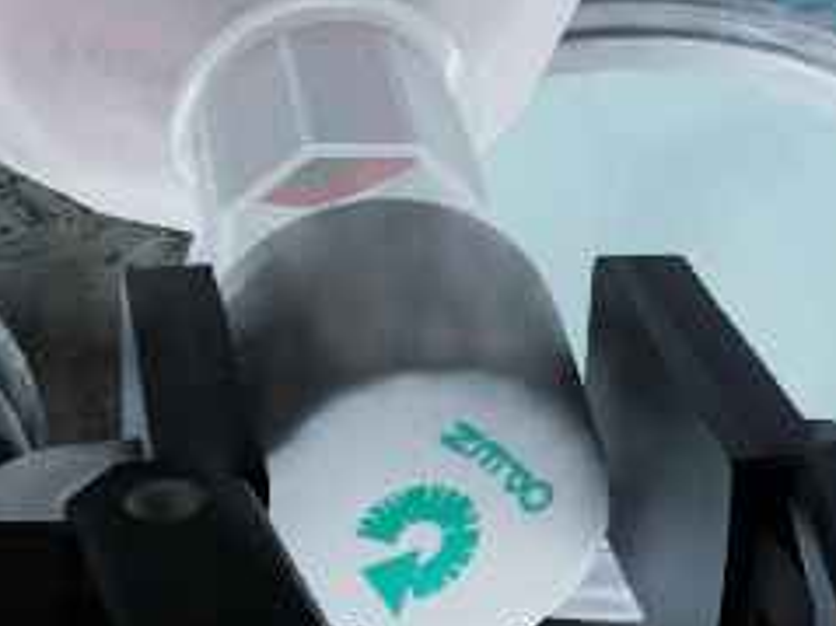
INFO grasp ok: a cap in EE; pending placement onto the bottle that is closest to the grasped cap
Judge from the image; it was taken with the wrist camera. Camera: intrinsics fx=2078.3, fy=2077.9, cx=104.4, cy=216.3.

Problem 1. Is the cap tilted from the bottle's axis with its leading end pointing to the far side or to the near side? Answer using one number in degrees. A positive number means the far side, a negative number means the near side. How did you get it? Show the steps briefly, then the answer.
If it were straight, the cap would be seen about 42° from end-on
It's seen about 34° from end-on
Its back end leans 42 - 34 = 8° to the near side, so its leading end points to the far side
=> 8
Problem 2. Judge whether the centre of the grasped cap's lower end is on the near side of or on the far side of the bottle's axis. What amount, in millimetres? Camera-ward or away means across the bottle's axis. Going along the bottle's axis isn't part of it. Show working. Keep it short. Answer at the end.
Leading end at (372, 361), bottle at (351, 255)
Gap along the axis ≈ 20.4 mm
Pushed straight on, it lands at (339, 221)
Its miss has a component of 35.7 px to the near side
Scale that way ≈ 8.17 px/mm
Offset = 35.7 / 8.17 = 4.4 mm
=> 4.4 mm to the near side
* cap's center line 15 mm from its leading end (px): (400, 462)
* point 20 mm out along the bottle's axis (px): (384, 393)
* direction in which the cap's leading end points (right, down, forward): [-0.04, -0.48, 0.87]
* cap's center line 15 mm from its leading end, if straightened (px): (401, 481)
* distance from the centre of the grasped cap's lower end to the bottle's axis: 4.4 mm
